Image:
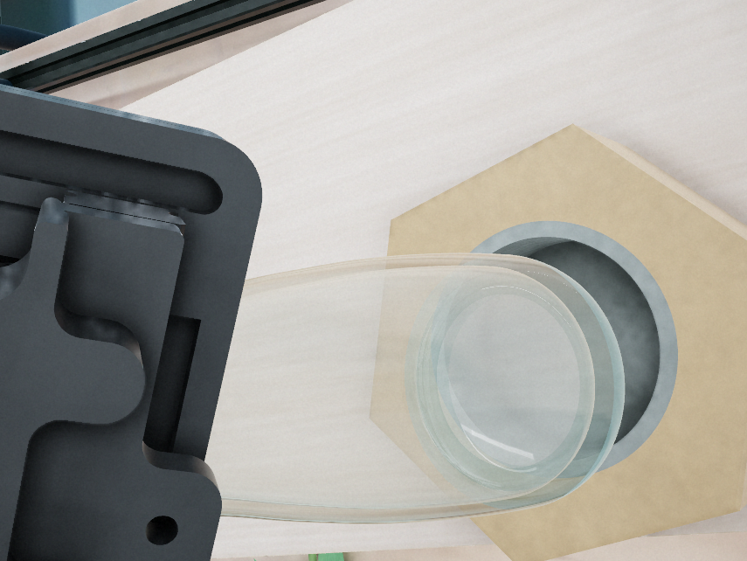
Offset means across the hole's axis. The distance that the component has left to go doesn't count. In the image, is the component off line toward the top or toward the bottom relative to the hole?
Toward the bottom
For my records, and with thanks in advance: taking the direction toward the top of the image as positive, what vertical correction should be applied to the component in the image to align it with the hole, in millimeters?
+6.4 mm
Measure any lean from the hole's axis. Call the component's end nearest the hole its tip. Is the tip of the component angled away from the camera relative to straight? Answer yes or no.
no
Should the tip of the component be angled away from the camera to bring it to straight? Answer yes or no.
yes
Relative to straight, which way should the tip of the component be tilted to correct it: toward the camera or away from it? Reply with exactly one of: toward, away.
away
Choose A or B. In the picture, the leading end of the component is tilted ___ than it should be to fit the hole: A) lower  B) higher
A
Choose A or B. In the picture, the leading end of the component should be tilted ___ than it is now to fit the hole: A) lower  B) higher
B
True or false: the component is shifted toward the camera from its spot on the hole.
True
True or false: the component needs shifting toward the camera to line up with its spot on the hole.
False
